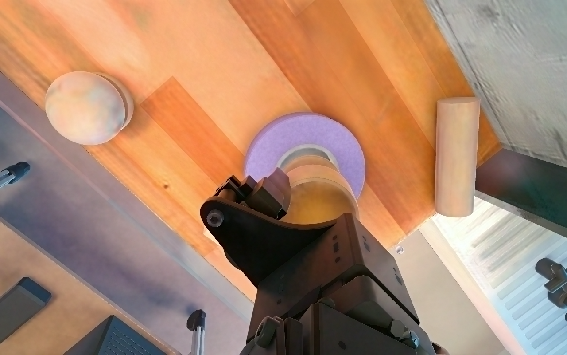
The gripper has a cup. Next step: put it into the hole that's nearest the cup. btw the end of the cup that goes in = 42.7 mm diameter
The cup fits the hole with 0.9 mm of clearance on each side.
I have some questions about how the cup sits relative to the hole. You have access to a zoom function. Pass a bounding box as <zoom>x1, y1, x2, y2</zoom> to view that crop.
<zoom>220, 70, 390, 240</zoom>
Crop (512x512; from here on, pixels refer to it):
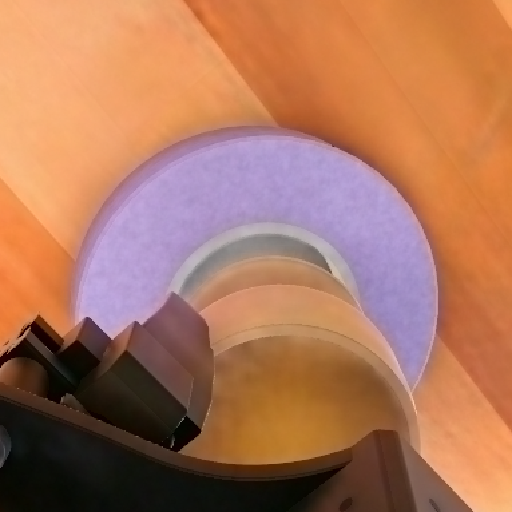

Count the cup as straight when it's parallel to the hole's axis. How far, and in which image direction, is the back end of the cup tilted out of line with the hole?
12° to the left

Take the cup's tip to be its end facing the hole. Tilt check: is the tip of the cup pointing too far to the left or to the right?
right

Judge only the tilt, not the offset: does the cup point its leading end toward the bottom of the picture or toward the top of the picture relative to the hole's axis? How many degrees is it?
Down, 1°

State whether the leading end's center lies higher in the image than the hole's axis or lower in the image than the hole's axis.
Higher

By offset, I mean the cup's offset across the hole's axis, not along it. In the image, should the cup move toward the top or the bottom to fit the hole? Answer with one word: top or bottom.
bottom
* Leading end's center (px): (271, 350)
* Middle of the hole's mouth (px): (261, 323)
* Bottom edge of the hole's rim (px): (260, 408)
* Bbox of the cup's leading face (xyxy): [173, 255, 370, 441]
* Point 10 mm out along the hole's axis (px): (271, 336)
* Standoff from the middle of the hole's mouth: 2.57 cm
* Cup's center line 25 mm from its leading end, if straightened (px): (302, 392)
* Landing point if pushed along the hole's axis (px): (246, 315)
